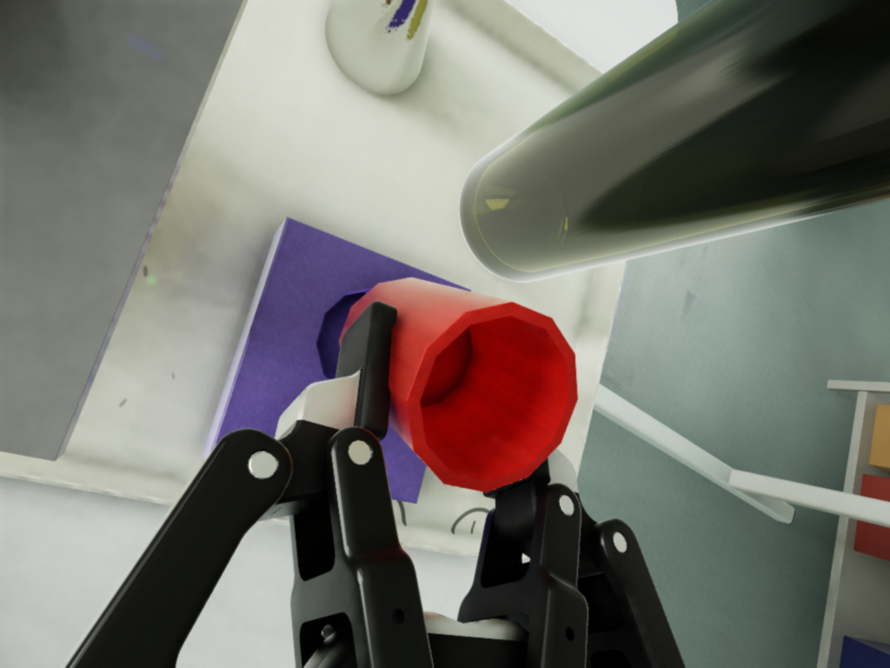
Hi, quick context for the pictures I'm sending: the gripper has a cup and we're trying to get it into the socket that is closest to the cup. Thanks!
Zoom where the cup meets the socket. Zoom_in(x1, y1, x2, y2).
zoom_in(230, 190, 590, 550)
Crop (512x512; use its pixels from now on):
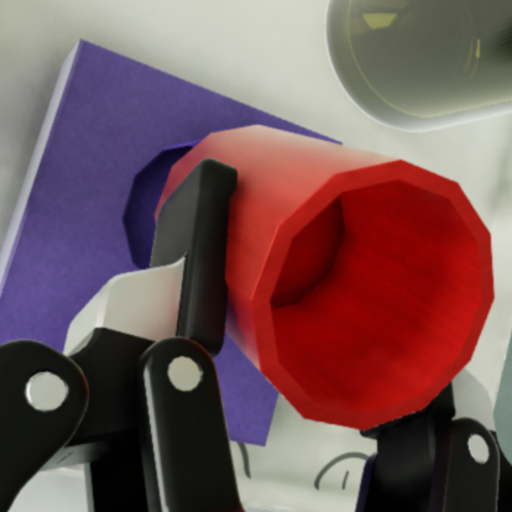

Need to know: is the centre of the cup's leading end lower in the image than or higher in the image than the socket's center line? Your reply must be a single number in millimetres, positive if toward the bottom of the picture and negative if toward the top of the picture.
0

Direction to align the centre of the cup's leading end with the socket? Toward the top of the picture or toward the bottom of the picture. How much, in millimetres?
0 mm

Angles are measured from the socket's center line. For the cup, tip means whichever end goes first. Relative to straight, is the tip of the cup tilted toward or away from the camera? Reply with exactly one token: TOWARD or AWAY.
AWAY

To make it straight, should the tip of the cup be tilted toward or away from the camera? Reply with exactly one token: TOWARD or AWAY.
TOWARD

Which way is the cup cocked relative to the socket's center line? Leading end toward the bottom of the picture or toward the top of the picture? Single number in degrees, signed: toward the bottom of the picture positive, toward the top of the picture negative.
-12

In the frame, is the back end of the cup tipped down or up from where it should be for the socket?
down

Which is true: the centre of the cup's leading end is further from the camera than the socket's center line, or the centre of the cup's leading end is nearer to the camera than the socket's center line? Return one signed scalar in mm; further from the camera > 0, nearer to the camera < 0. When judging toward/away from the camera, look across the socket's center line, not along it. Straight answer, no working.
0

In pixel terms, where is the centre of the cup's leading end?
(247, 218)

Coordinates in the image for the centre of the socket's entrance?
(205, 220)

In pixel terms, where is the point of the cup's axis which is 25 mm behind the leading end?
(286, 241)

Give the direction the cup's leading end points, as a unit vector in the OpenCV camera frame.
[-0.40, -0.18, 0.90]

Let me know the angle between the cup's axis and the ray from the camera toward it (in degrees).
23

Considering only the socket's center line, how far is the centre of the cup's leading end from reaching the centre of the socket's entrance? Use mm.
31 mm

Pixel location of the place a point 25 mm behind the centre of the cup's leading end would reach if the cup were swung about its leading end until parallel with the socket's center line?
(291, 215)

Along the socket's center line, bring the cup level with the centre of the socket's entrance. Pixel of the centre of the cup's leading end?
(205, 220)

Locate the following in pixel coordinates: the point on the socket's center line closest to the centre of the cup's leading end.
(246, 218)
